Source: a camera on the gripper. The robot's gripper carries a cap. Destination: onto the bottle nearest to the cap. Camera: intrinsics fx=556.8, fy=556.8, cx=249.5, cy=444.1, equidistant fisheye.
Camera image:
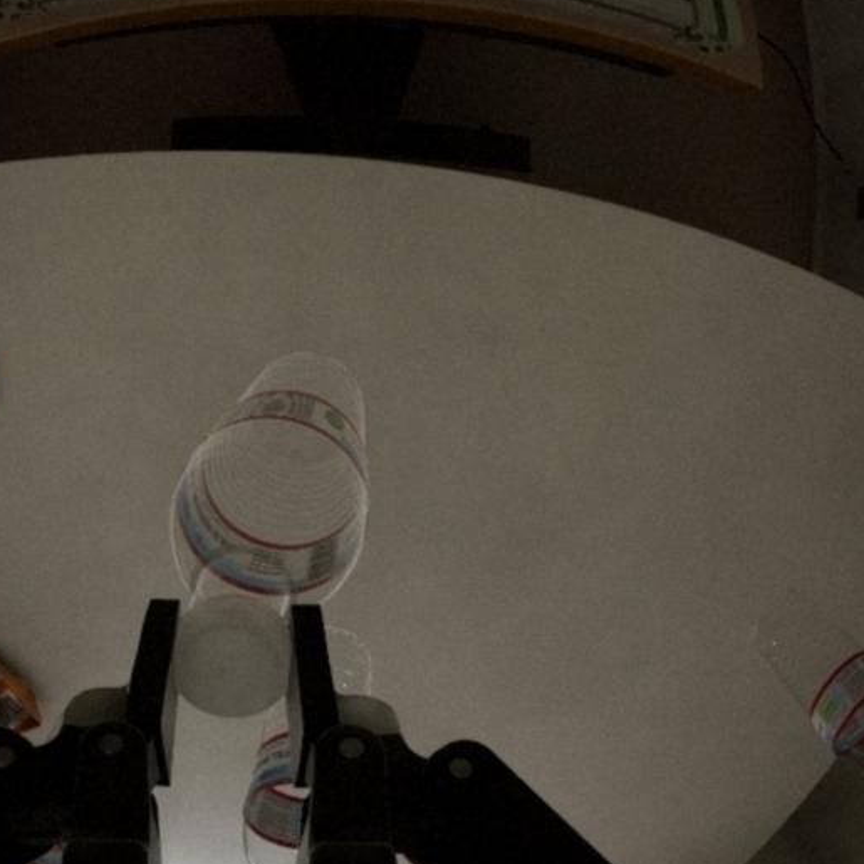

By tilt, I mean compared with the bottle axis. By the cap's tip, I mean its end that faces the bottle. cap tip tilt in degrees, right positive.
-7
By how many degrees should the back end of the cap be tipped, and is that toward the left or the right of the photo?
7°, toward the left.
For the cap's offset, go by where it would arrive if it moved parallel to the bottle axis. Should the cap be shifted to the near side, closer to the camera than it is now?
Yes
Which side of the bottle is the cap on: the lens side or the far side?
the far side
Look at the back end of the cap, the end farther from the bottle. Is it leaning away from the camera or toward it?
Toward it
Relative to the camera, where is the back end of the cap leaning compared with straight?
Toward the camera
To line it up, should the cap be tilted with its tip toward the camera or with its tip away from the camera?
Tilt it 15° with its tip toward the camera.
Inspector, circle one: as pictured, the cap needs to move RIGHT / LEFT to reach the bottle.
Left
